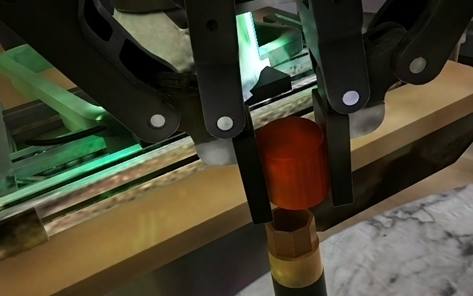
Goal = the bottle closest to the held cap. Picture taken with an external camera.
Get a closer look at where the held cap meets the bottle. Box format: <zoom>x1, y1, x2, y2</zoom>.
<zoom>150, 76, 370, 296</zoom>
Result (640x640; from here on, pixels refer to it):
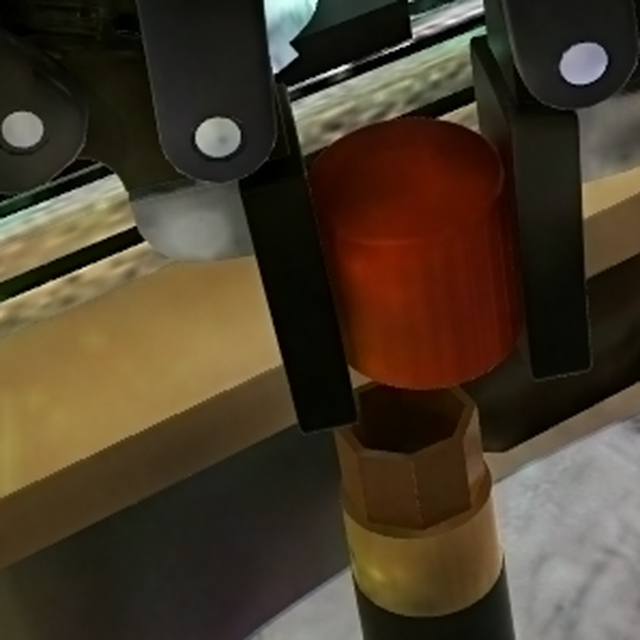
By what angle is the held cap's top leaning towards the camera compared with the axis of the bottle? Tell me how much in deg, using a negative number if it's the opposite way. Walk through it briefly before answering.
Leading end at (423, 318)
20 mm back along its center line: (407, 191)
If it were straight, that would be at (403, 173)
The difference has a component of 16.0 px closer to the camera
At about 4.39 px/mm, that's 16.0 / 4.39 = 3.6 mm
Its top leans asin(3.6 / 20) = 10° that way, so its leading end points farther from the camera
Final answer: +10
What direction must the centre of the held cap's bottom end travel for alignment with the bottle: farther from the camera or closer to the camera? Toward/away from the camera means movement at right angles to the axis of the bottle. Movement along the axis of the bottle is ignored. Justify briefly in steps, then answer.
Leading end at (423, 318), bottle at (403, 414)
Gap along the axis ≈ 18.6 mm
Pushed straight on, it lands at (440, 438)
Its miss has a component of 29.0 px closer to the camera
Scale that way ≈ 5.03 px/mm
Offset = 29.0 / 5.03 = 5.8 mm
Final answer: farther
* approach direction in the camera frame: [0.18, 0.85, 0.49]
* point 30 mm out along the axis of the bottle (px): (372, 218)
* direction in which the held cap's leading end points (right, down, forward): [0.17, 0.75, 0.64]
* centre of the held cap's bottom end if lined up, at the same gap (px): (384, 296)
